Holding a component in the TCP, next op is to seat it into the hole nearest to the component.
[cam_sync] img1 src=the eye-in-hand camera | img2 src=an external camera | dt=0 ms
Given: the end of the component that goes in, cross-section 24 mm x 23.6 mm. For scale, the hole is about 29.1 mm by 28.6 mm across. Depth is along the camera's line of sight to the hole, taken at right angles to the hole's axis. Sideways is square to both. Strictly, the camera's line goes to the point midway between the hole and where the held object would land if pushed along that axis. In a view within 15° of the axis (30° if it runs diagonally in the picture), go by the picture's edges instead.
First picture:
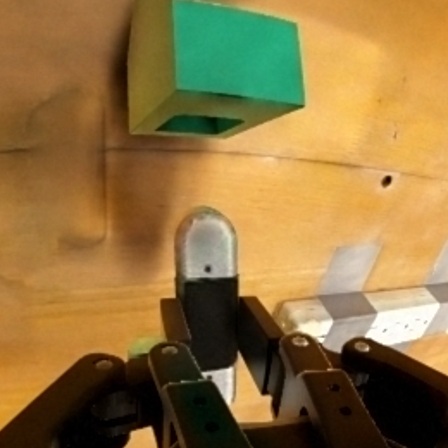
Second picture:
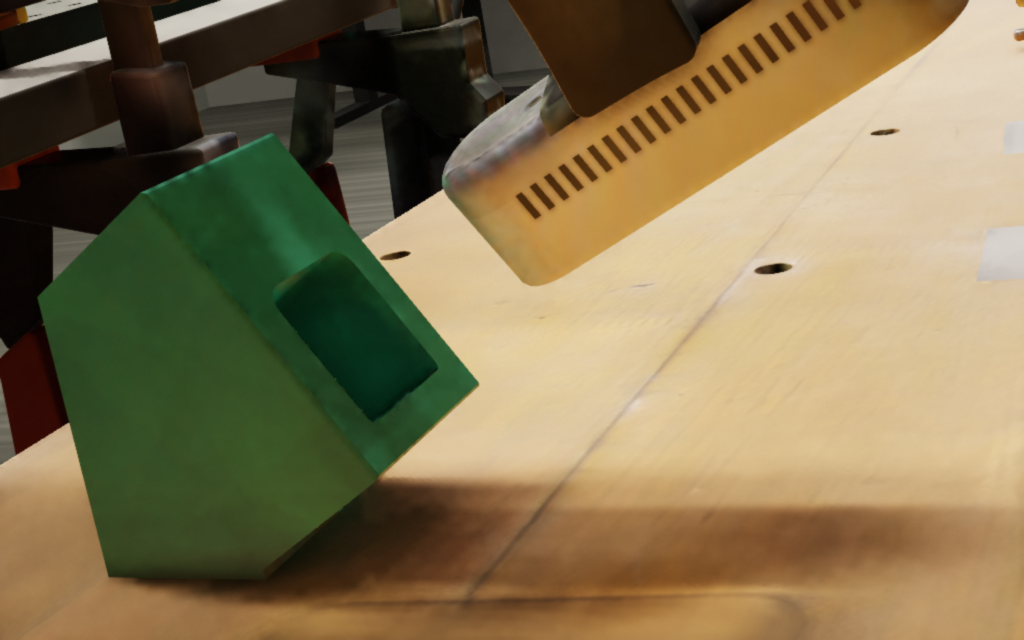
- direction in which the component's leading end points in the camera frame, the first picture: [-0.07, -0.96, -0.28]
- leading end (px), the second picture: (480, 225)
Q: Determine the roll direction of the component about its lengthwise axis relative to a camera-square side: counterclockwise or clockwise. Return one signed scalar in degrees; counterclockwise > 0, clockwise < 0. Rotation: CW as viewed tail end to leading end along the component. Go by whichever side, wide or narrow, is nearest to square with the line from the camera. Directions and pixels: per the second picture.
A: 19
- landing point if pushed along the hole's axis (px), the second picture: (357, 330)
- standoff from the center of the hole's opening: 32 mm
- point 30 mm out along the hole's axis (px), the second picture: (470, 234)
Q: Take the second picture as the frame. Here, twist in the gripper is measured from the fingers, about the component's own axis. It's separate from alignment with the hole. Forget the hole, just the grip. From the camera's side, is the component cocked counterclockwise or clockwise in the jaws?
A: counterclockwise
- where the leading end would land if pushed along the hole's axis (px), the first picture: (200, 125)
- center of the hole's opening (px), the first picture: (198, 125)
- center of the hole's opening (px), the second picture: (356, 332)
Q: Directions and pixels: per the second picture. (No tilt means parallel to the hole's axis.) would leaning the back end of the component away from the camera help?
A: no
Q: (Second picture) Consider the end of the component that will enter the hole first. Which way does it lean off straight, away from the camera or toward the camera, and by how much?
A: Toward the camera, 4°
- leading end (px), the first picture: (202, 207)
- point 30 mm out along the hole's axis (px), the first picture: (201, 201)
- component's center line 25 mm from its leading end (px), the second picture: (598, 146)
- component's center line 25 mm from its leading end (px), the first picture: (205, 270)
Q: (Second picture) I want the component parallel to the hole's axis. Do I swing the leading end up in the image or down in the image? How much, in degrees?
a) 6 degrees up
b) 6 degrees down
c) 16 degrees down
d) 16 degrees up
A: b
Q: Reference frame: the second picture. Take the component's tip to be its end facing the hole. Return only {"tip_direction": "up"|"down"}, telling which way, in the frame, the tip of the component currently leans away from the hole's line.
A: {"tip_direction": "up"}
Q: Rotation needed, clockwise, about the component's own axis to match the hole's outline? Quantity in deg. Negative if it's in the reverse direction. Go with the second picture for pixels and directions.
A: 18
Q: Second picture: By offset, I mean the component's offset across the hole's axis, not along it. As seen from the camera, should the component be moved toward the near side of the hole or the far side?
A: near
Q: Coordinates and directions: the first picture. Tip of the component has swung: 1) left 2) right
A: 1
